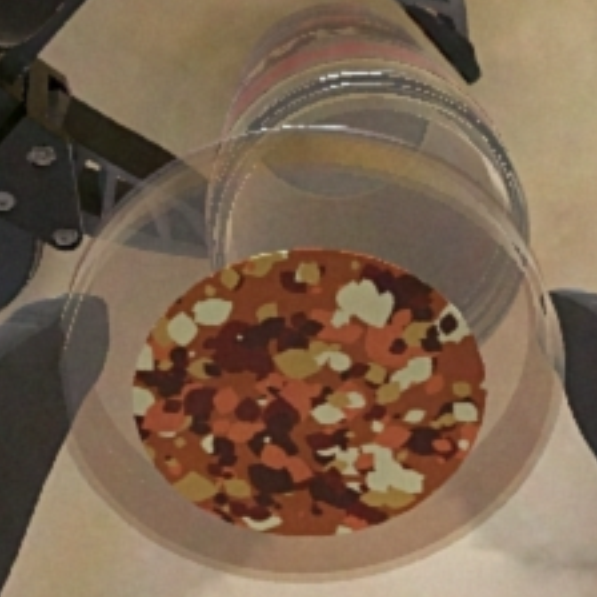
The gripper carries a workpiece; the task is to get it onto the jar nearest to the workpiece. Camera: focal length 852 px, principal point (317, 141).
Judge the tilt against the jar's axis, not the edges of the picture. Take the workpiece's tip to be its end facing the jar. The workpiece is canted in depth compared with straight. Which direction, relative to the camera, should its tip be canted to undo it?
Away from the camera
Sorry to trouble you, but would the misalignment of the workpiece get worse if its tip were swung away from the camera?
No
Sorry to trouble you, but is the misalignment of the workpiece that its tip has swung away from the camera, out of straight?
No
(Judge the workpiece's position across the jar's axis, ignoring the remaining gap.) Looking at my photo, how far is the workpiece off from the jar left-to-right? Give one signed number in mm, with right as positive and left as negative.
-11.9 mm
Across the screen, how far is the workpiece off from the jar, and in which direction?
11.9 mm to the left
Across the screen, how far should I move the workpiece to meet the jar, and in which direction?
11.9 mm to the right
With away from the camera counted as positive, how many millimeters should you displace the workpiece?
4.5 mm
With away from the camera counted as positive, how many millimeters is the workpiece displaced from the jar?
-4.5 mm
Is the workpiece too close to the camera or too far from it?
Too close
